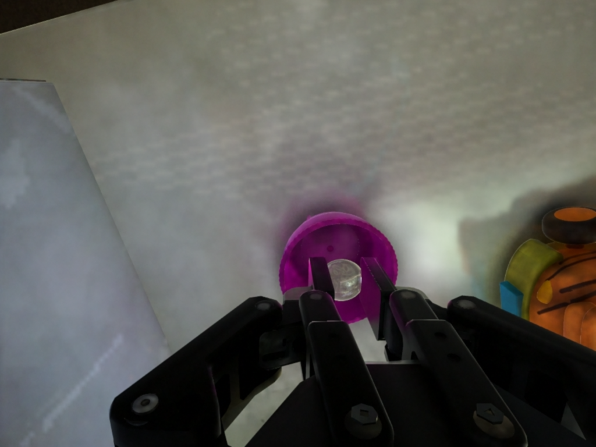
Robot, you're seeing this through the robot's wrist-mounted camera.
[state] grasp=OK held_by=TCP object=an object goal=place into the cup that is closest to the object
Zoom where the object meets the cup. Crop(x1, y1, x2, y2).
crop(230, 200, 450, 420)
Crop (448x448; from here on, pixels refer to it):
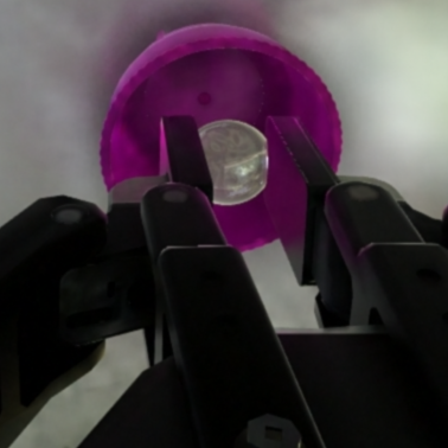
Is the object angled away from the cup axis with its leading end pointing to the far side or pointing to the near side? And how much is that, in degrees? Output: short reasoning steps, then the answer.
Leading end at (225, 158)
10 mm back along its center line: (232, 177)
If it were straight, that would be at (232, 179)
The difference has a component of 2.4 px to the near side
At about 3.86 px/mm, that's 2.4 / 3.86 = 0.6 mm
Its rear end leans asin(0.6 / 10) = 3° that way, so its leading end points to the far side
So: far side, 3°
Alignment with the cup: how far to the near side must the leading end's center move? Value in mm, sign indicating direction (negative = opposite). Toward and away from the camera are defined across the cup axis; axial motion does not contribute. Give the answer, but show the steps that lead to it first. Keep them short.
Leading end at (225, 158), cup at (222, 154)
Gap along the axis ≈ 3.0 mm
Pushed straight in, it lands at (223, 152)
Its miss has a component of 1.3 px to the near side
Scale that way ≈ 3.64 px/mm
Offset = 1.3 / 3.64 = 0.4 mm
So: -0.4
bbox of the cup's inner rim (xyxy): [109, 48, 333, 248]
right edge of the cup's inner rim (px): (330, 119)
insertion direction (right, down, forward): [-0.05, -0.34, 0.94]
